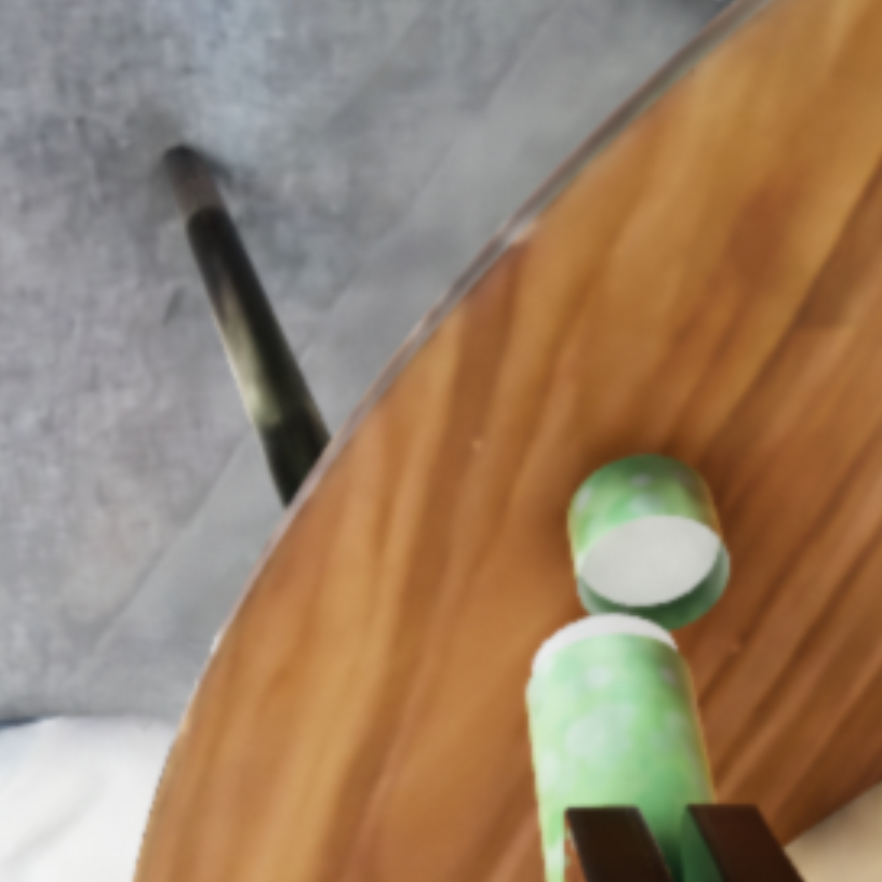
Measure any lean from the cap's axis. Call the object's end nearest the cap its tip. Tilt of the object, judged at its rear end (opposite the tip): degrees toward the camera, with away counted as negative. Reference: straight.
-8°
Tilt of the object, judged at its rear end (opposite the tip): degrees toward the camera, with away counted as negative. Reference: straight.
-8°
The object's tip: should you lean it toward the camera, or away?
away
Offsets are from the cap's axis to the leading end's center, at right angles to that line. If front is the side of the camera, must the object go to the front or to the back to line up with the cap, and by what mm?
To the back, 4 mm.
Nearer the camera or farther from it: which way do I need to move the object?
Farther from it.
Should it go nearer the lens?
No
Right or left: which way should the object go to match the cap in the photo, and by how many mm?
Right, 7 mm
